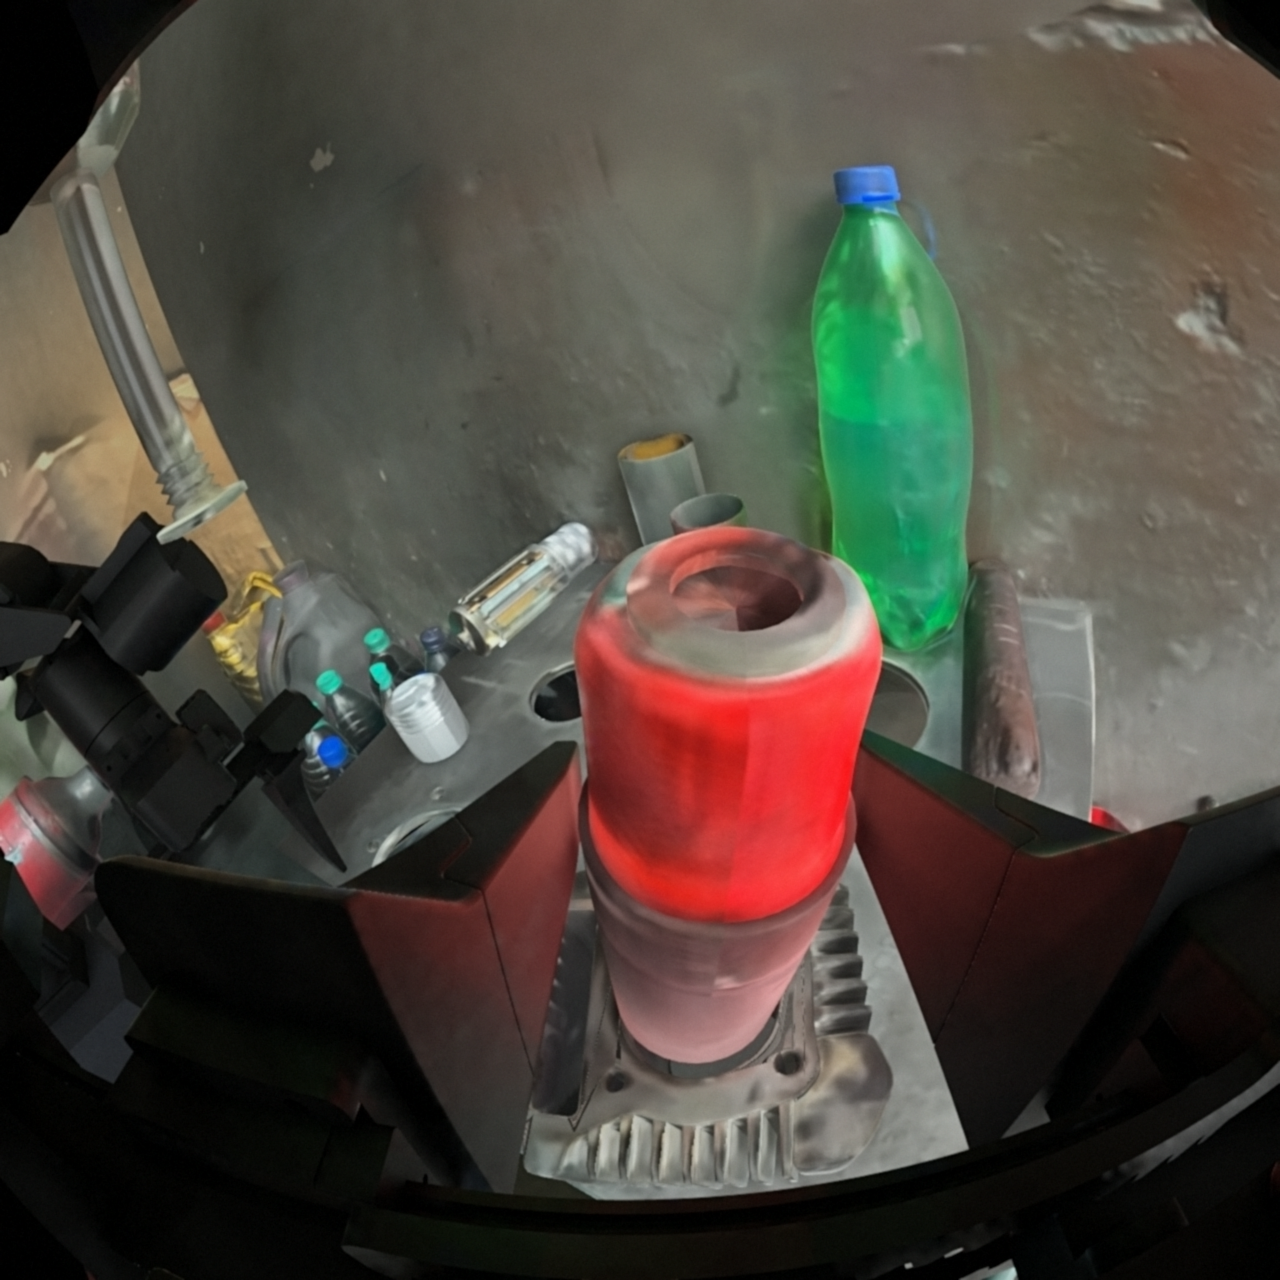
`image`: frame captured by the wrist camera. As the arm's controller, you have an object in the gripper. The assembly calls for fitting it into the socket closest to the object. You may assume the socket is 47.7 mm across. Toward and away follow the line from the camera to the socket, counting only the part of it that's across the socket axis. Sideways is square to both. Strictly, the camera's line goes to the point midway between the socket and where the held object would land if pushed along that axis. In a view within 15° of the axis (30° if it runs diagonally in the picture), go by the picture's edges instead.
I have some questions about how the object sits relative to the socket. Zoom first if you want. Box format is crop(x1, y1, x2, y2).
crop(200, 510, 840, 1150)
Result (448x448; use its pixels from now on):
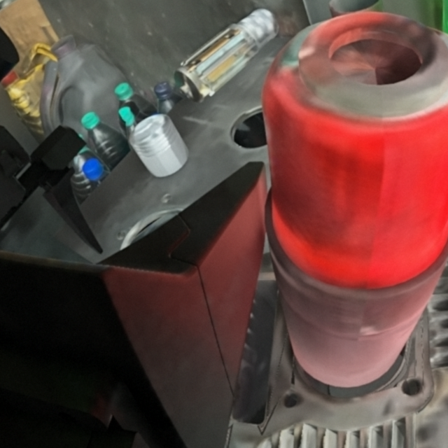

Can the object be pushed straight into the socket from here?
Not yet. Swing the object's tail end 10° left and 7° to the far side, pivoting on its bottom. Move the object 1.3 mm left and 1.7 mm to the near side. Then guide it straight in.

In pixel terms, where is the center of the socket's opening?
(349, 346)

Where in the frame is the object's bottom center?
(346, 335)

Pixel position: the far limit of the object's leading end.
(323, 292)

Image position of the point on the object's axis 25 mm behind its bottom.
(349, 315)

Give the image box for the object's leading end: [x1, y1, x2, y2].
[291, 287, 401, 387]

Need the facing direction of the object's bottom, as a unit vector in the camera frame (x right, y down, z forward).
[0.03, 0.77, 0.63]

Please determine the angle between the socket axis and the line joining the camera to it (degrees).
21

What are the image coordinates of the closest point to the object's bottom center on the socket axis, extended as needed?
(345, 340)

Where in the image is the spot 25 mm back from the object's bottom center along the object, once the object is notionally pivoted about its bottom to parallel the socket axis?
(334, 313)

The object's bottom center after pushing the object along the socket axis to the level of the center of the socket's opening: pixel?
(350, 341)
